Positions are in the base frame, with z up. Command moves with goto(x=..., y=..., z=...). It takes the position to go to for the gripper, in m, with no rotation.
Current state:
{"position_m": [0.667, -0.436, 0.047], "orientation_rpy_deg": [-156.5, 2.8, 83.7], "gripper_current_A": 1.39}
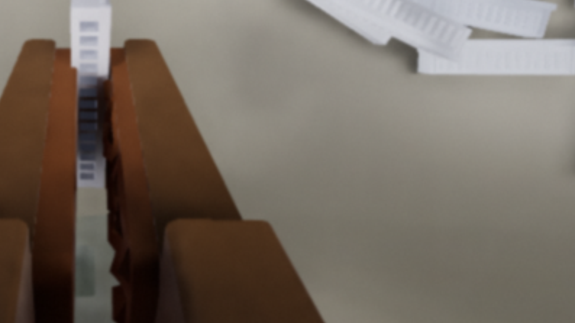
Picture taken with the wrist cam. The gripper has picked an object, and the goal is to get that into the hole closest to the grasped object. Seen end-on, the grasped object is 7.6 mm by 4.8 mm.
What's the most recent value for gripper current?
1.39 A

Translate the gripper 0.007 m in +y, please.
goto(x=0.667, y=-0.429, z=0.047)
